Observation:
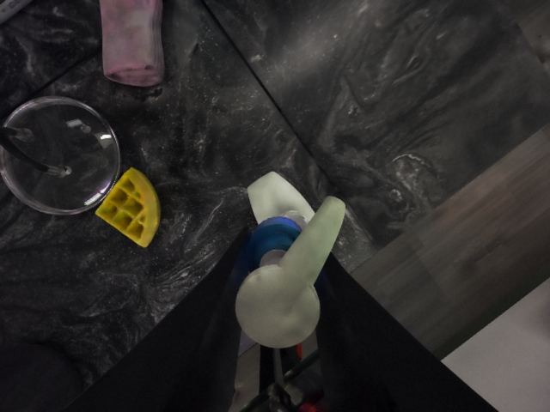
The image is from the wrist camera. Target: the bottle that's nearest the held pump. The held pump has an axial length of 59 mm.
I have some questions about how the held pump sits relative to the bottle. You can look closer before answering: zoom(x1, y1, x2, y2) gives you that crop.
zoom(190, 150, 360, 320)
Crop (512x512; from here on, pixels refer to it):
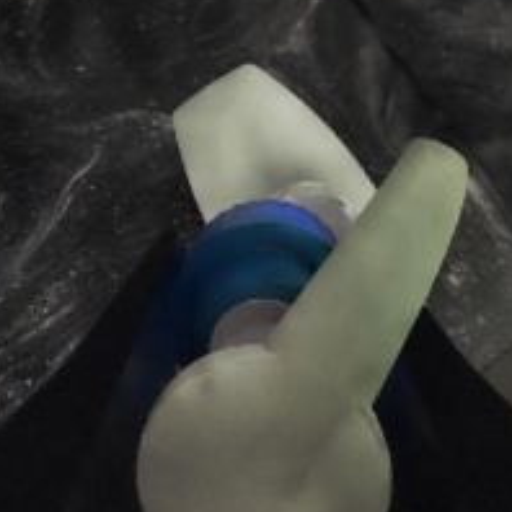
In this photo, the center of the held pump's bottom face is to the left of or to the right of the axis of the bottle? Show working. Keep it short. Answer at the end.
Leading end at (266, 278), bottle at (312, 239)
Gap along the axis ≈ 34.0 mm
Pushed straight on, it lands at (257, 245)
Its miss has a component of 55.0 px to the left
Scale that way ≈ 4.07 px/mm
Offset = 55.0 / 4.07 = 13.5 mm
Answer: left
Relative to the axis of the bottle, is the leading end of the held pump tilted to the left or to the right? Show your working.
Leading end at (266, 278)
50 mm back along its center line: (265, 424)
If it were straight, that would be at (298, 398)
The difference has a component of 32.7 px to the left
At about 9.93 px/mm, that's 32.7 / 9.93 = 3.3 mm
Its rear end leans asin(3.3 / 50) = 4° that way, so its leading end points to the right
Answer: right
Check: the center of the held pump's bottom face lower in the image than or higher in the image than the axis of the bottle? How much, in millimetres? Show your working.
Leading end at (266, 278), bottle at (312, 239)
Gap along the axis ≈ 34.0 mm
Pushed straight on, it lands at (257, 245)
Its miss has a component of 5.1 px toward the bottom of the picture
Scale that way ≈ 4.06 px/mm
Offset = 5.1 / 4.06 = 1.3 mm
Answer: 1.3 mm lower
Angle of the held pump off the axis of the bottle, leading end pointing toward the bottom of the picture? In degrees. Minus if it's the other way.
-3
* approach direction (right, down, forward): [-0.05, -0.05, 1.00]
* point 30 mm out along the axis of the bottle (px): (334, 266)
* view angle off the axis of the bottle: 13°
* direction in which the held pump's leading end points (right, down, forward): [0.02, -0.10, 0.99]
